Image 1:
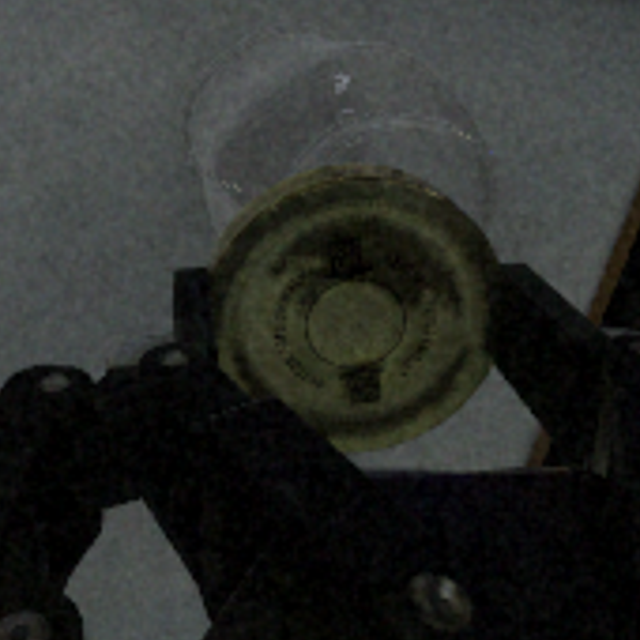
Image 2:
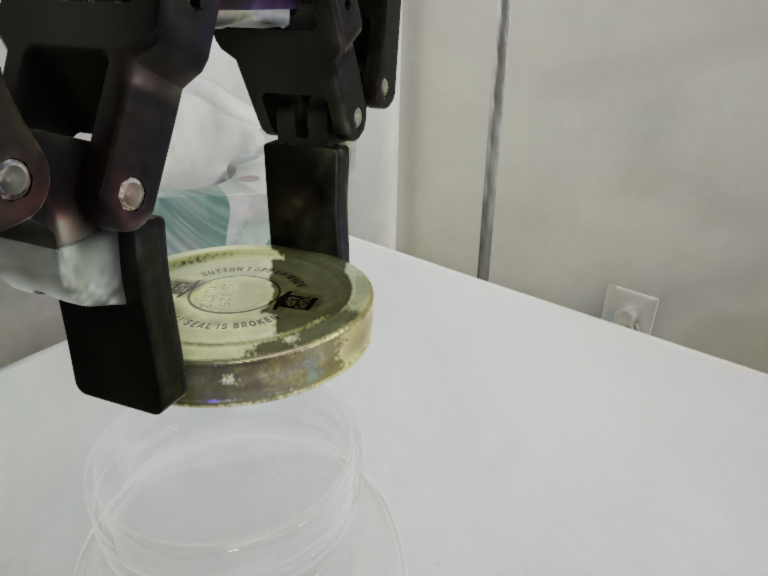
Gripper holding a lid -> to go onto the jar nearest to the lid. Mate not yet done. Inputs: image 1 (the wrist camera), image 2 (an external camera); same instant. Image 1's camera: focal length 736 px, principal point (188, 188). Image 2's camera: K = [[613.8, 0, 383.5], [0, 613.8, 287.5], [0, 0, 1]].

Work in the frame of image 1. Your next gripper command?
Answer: Swing the lid's back end 4° to the right, pivoting on its leading end. Move the lid 19.2 mm to the right and 9.0 mm toward the top of the picture. Then guide it straight on.
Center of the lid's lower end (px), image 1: (343, 302)
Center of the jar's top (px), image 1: (404, 240)
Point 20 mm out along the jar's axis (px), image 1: (437, 270)
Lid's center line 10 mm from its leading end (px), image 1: (353, 323)
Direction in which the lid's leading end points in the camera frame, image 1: [-0.01, -0.29, 0.96]
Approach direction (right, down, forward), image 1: [-0.08, -0.26, 0.96]
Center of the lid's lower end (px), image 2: (239, 330)
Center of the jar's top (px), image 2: (227, 439)
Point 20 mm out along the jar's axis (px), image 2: (217, 366)
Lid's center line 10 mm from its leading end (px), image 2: (236, 293)
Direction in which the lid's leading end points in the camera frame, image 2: [-0.02, 0.91, 0.41]
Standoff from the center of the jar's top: 15.7 mm
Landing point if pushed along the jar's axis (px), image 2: (245, 382)
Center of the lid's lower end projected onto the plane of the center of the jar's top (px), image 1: (325, 276)
